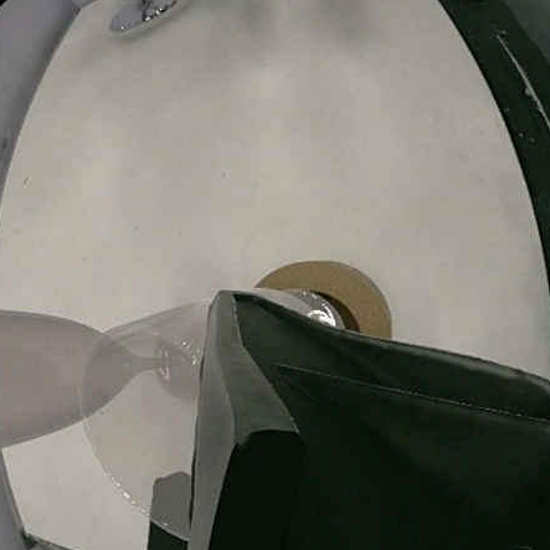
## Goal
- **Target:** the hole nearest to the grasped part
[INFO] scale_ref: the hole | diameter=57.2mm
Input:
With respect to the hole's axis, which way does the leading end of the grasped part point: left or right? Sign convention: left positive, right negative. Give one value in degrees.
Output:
-1
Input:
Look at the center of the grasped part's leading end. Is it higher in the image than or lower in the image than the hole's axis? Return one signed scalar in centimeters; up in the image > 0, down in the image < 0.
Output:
0.2
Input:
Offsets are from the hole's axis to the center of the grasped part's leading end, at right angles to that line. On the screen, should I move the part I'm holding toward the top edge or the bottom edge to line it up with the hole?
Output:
bottom
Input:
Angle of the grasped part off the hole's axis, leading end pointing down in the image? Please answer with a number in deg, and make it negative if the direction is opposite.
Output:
-1
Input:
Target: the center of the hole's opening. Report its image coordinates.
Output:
[310, 342]
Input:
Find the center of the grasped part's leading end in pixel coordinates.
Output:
[297, 339]
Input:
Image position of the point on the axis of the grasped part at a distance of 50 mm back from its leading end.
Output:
[259, 370]
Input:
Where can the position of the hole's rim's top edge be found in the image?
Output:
[310, 290]
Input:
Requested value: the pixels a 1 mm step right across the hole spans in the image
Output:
1.8
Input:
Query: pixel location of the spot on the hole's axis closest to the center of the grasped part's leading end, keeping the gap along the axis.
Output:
[309, 343]
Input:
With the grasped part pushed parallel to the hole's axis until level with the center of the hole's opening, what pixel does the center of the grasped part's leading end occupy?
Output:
[298, 338]
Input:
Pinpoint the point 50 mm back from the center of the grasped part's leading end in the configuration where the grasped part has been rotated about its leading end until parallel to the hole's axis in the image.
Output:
[262, 369]
